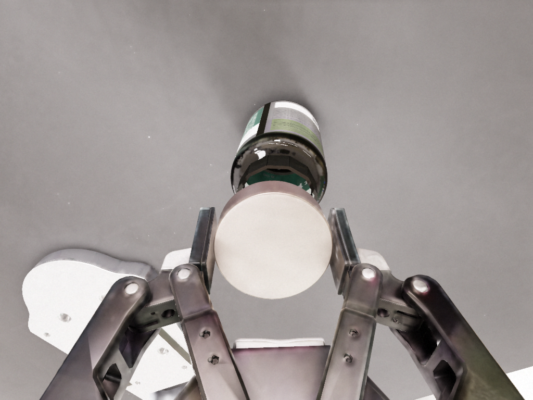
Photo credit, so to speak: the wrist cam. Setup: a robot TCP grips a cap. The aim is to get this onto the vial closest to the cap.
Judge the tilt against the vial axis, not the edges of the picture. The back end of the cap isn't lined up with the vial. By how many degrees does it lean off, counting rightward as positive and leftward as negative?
+4.4°
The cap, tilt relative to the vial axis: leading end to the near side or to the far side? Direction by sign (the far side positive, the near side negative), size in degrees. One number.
10.3
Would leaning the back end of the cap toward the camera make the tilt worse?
Yes
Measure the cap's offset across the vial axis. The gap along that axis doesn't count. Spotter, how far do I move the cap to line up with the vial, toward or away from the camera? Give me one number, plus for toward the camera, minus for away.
-2 mm
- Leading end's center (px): [272, 232]
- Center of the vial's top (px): [276, 202]
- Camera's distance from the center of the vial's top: 20.3 cm
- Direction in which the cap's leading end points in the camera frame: [-0.02, -0.35, 0.94]
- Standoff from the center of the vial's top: 33 mm
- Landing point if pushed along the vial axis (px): [275, 199]
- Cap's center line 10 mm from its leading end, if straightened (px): [270, 244]
